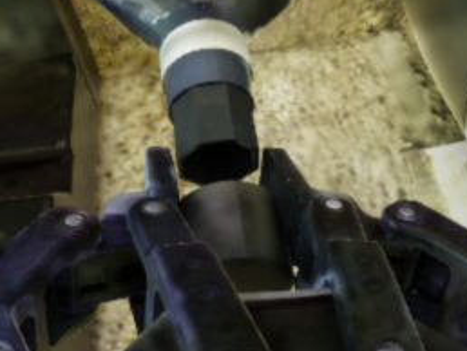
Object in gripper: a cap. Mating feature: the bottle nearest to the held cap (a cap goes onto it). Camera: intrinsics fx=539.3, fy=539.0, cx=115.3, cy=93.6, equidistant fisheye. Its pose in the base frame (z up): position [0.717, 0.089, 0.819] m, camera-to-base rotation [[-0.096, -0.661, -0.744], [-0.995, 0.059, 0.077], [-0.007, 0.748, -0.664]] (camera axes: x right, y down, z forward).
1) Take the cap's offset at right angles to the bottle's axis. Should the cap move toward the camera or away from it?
toward
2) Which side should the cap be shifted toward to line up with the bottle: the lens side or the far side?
the lens side
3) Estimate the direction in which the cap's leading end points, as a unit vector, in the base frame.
[-0.19, 0.00, -0.98]
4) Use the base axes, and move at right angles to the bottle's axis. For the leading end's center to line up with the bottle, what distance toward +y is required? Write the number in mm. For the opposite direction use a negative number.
0.3
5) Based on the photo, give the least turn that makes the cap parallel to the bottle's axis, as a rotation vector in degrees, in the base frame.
[0, -11, 0]
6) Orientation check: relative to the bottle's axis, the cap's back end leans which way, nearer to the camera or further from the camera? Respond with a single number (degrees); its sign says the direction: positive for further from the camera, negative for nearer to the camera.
-11
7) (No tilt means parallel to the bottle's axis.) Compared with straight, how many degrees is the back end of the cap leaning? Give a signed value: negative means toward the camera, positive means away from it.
-11°
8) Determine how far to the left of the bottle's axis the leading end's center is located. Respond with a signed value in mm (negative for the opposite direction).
0.0
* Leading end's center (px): (225, 217)
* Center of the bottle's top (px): (218, 164)
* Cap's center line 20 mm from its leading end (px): (232, 275)
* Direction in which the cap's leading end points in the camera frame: [0.03, -0.61, 0.79]
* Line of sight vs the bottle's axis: 57°
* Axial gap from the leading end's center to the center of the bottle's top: 17.0 mm
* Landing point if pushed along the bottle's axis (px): (219, 169)
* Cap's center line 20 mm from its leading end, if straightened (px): (231, 281)
